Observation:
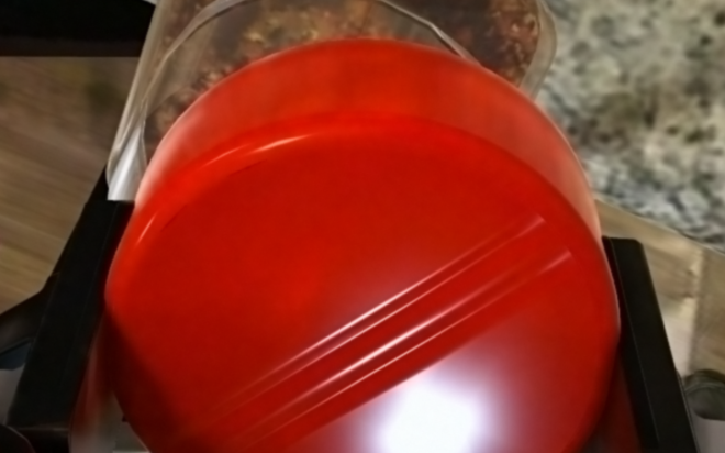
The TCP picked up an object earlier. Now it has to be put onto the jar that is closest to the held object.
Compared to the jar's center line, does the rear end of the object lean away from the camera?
No
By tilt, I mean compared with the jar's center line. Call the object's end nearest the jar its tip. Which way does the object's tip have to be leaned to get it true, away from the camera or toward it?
Toward
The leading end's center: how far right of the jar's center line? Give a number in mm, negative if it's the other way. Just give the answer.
+7.5
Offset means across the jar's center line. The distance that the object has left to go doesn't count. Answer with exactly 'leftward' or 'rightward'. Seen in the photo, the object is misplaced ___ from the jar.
rightward
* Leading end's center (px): [364, 254]
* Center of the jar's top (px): [305, 242]
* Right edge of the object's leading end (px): [593, 279]
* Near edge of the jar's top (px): [323, 56]
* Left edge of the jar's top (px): [103, 220]
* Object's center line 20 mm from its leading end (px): [359, 347]
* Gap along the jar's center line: 2.4 mm
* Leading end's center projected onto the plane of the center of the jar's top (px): [365, 243]
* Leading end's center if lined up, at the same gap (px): [303, 252]
